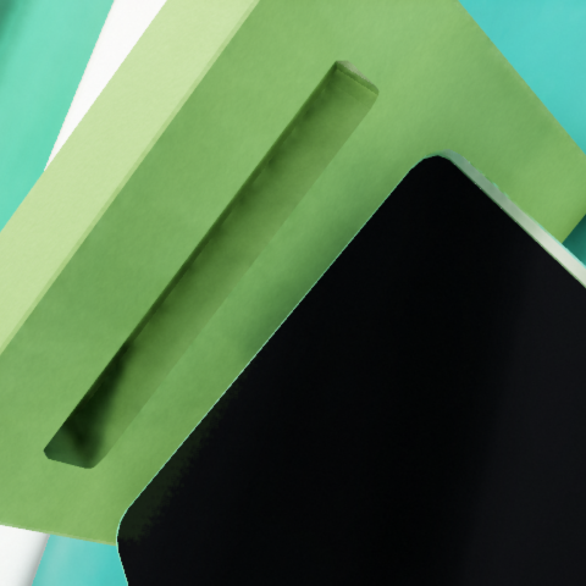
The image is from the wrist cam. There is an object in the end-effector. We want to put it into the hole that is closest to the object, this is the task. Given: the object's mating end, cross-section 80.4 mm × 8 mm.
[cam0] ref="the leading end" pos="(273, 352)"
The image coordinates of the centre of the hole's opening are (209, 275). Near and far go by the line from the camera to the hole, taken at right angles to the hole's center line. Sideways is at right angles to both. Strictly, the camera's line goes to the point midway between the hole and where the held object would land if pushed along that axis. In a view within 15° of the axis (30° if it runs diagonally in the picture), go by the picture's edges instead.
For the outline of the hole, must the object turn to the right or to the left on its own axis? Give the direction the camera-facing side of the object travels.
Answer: right
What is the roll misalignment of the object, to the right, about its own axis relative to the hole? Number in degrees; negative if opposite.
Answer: -4
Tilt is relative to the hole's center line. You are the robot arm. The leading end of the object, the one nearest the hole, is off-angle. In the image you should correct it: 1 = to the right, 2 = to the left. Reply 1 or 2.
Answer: 2
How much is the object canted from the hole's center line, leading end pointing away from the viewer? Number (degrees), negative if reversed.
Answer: -1
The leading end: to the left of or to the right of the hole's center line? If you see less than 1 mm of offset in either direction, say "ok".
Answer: ok
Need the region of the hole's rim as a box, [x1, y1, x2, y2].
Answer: [38, 53, 383, 470]
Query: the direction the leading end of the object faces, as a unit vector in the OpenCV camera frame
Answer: [-0.44, -0.59, 0.68]
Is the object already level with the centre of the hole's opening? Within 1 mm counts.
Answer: no
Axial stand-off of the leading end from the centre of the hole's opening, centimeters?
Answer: 2.28 cm
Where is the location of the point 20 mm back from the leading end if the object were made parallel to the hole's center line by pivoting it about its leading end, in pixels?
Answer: (341, 435)
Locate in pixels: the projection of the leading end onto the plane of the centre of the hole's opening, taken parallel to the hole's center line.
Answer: (213, 277)
